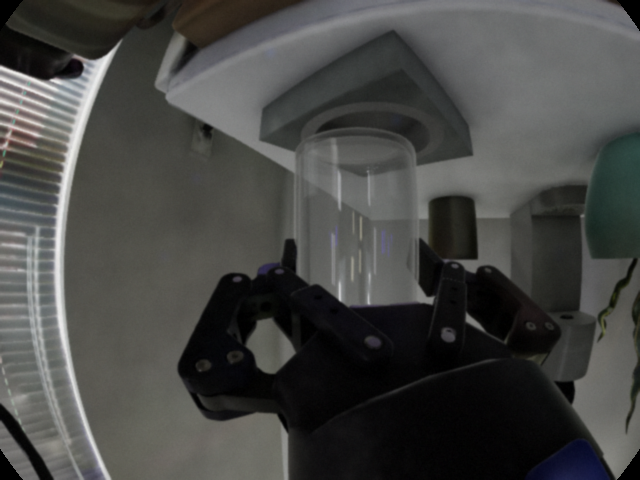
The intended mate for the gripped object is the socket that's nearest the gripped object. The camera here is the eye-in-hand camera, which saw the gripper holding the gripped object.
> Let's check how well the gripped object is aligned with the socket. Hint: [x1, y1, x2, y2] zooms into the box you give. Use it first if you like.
[190, 30, 500, 340]
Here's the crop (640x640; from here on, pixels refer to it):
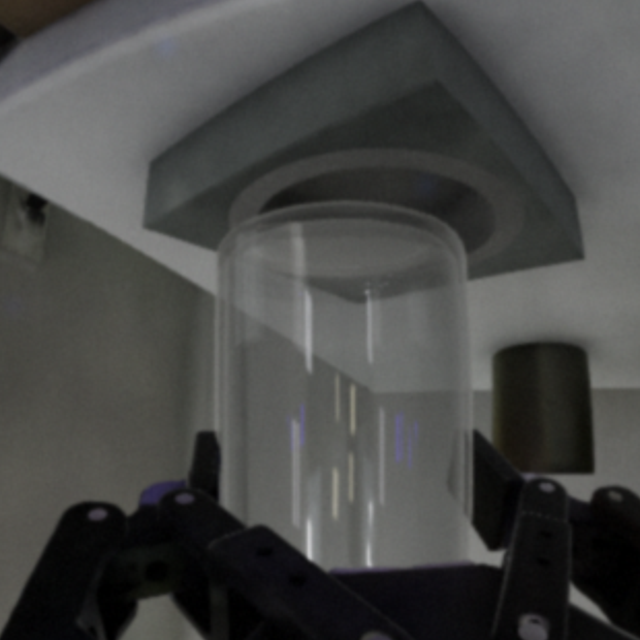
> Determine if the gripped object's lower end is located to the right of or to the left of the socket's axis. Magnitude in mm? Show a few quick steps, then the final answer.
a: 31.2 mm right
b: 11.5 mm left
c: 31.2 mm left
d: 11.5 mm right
Leading end at [340, 240], socket at [376, 229]
Gap along the axis ≈ 6.6 mm
Pushed straight in, it lands at [339, 221]
Its miss has a component of 36.9 px to the left
Scale that way ≈ 3.21 px/mm
Offset = 36.9 / 3.21 = 11.5 mm
Answer: b
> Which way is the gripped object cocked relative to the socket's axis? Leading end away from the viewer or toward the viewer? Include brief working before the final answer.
If it were straight, the gripped object would be seen about 66° from end-on
It's seen about 71° from end-on
Its rear end leans 71 - 66 = 5° away from the viewer, so its leading end points toward the viewer
Answer: Toward
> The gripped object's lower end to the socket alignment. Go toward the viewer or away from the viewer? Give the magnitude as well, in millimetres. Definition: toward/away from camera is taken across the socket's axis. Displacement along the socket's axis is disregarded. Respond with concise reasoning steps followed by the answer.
Leading end at [340, 240], socket at [376, 229]
Gap along the axis ≈ 6.6 mm
Pushed straight in, it lands at [339, 221]
Its miss has a component of 8.4 px toward the viewer
Scale that way ≈ 1.38 px/mm
Offset = 8.4 / 1.38 = 6.1 mm
Answer: Away, 6.1 mm
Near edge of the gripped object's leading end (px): [333, 196]
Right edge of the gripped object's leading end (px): [452, 239]
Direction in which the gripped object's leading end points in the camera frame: [-0.01, -1.00, -0.03]
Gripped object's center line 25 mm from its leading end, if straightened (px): [341, 319]
